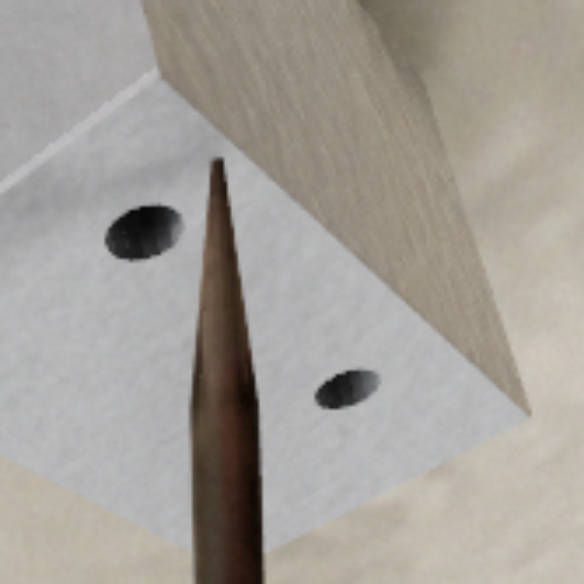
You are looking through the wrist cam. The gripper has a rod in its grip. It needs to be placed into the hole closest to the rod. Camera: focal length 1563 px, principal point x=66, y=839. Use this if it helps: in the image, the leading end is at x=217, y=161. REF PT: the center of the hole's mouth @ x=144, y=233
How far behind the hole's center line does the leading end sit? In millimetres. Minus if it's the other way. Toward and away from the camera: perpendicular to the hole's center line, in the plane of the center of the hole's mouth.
-5.0
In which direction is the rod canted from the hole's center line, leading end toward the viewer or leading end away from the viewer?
Toward
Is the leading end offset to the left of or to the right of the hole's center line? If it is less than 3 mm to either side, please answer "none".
Right
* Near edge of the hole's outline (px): x=136, y=207
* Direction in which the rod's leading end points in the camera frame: [-0.02, -1.00, 0.08]
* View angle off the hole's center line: 52°
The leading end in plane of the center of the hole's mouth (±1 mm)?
Yes
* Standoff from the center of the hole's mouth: 0.4 mm
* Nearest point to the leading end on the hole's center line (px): x=145, y=238
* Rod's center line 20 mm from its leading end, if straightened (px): x=291, y=433
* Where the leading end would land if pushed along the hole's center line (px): x=216, y=155
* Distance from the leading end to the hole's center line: 7.6 mm
